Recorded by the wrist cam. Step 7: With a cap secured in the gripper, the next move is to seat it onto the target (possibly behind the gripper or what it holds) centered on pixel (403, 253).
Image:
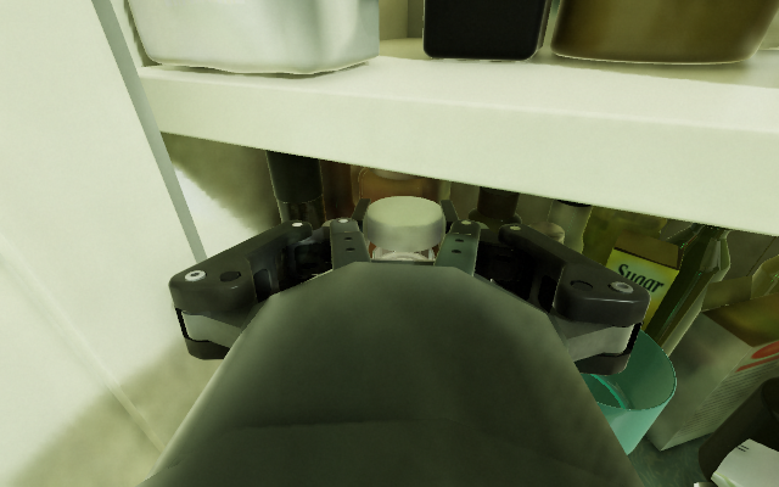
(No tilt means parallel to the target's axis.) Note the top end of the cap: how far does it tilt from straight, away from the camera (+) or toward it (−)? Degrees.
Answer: 5°
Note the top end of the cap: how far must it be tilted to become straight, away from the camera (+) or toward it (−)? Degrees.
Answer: -5°
